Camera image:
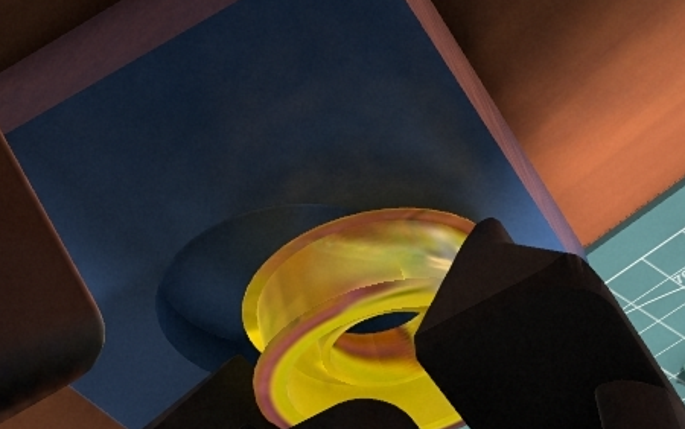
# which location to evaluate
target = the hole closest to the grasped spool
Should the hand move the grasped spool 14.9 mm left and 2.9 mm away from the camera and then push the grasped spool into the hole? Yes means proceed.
No. Tilt the grasped spool's rear end 3° left and 4° toward the camera, pivoting on its leading end. Then make that move, and push it straight in.

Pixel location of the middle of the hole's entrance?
(294, 302)

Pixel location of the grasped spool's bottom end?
(375, 299)

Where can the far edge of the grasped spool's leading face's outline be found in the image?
(382, 372)

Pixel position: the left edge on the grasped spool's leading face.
(243, 323)

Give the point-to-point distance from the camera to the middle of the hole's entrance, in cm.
22.2 cm

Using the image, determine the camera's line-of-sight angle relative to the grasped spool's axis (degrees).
54°

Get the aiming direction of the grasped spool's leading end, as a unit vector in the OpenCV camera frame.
[-0.15, -0.80, 0.58]

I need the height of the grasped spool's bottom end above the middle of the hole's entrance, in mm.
4.4 mm

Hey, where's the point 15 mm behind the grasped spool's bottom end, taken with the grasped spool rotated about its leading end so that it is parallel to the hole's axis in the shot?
(386, 363)

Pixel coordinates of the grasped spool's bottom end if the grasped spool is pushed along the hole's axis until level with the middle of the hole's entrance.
(372, 280)
